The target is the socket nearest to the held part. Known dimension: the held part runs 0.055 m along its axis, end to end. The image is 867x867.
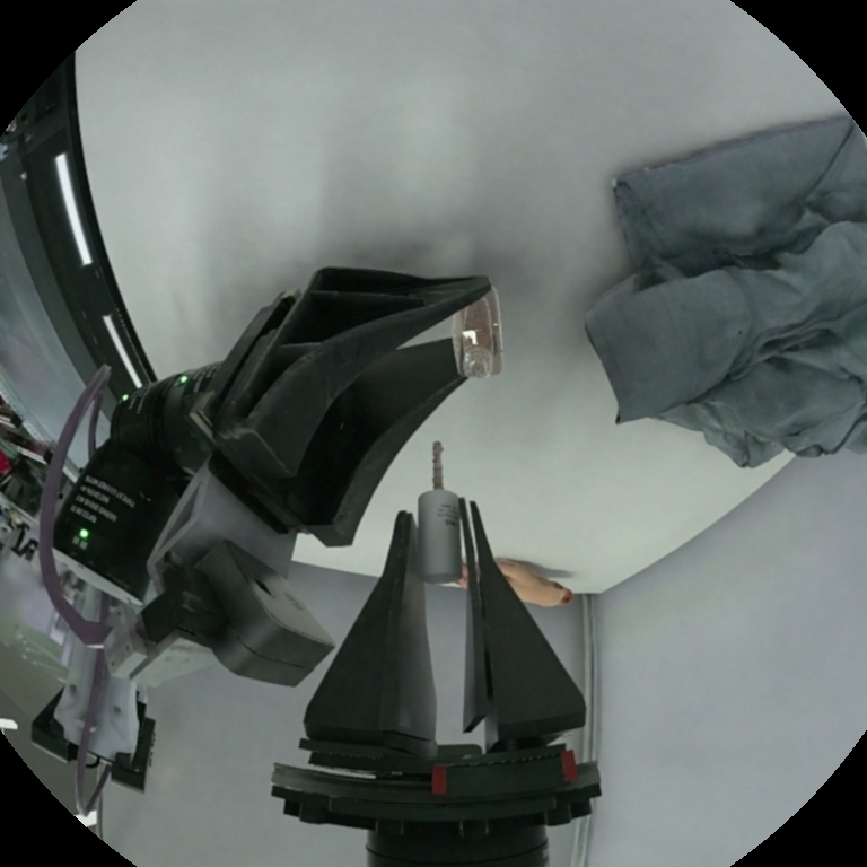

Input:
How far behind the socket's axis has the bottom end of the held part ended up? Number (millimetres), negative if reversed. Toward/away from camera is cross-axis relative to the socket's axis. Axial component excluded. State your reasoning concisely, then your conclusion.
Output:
Leading end at (437,442), socket at (478,370)
Gap along the axis ≈ 21.0 mm
Pushed straight in, it lands at (441,403)
Its miss has a component of 34.7 px away from the viewer
Scale that way ≈ 1.77 px/mm
Offset = 34.7 / 1.77 = 19.6 mm
=> +19.6
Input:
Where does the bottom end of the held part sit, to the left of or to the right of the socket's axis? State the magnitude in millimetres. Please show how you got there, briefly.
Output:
Leading end at (437,442), socket at (478,370)
Gap along the axis ≈ 21.0 mm
Pushed straight in, it lands at (441,403)
Its miss has a component of 35.2 px to the left
Scale that way ≈ 2.44 px/mm
Offset = 35.2 / 2.44 = 14.4 mm
=> 14.4 mm left
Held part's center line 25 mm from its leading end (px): (438,498)
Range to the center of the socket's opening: 14.2 cm
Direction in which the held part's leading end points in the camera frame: [-0.01, -0.79, 0.62]
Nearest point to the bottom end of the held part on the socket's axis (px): (478,409)
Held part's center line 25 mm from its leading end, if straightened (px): (431,497)
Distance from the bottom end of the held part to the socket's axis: 24.3 mm
